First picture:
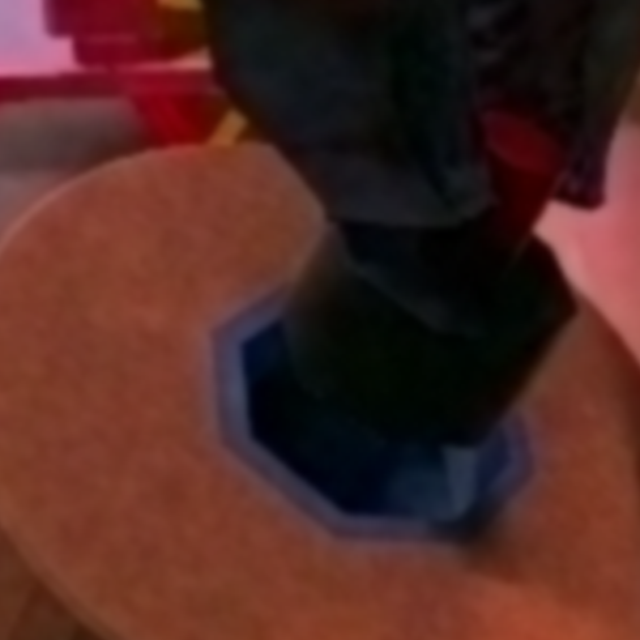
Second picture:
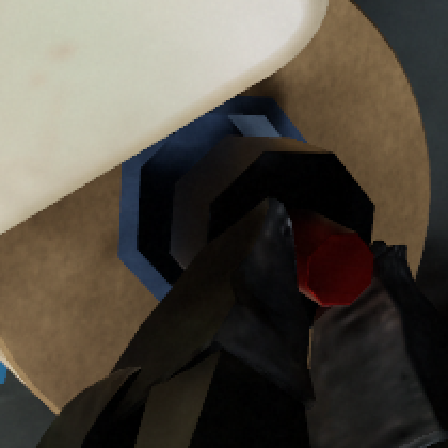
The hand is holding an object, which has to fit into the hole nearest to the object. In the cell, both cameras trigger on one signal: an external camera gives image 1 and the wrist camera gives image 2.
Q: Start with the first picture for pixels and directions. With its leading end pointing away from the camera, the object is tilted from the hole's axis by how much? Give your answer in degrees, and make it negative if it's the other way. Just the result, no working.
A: -6
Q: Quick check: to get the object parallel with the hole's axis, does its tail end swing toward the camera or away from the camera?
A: Toward
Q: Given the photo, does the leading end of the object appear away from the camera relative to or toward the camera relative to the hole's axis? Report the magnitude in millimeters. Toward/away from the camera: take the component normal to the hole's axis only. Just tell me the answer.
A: 0 mm
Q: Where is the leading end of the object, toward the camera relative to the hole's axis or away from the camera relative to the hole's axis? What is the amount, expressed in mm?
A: 0 mm
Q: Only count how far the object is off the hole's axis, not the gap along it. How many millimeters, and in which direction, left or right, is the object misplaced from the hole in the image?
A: 1 mm, left
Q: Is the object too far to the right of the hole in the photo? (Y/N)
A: N
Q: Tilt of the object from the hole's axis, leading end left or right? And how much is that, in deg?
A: 3° right
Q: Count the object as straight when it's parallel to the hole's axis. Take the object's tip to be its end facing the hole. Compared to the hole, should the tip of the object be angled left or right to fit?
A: Left.
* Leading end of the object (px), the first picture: [402, 360]
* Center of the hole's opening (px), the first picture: [381, 405]
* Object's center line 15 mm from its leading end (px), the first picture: [463, 250]
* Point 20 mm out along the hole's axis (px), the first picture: [461, 281]
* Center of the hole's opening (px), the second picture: [225, 208]
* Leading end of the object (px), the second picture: [250, 218]
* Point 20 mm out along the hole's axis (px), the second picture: [293, 227]
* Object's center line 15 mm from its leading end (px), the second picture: [294, 243]
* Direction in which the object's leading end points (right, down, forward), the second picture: [-0.36, -0.19, 0.92]
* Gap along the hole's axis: 7 mm
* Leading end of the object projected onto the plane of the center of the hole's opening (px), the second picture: [227, 211]
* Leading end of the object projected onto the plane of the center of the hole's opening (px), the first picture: [374, 403]
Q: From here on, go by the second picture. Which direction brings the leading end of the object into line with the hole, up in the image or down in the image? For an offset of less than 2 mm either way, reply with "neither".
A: neither
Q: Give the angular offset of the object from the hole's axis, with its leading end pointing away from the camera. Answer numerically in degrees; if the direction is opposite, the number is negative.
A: 4
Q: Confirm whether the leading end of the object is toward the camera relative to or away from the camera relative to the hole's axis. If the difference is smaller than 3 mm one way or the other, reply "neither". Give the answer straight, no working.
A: neither
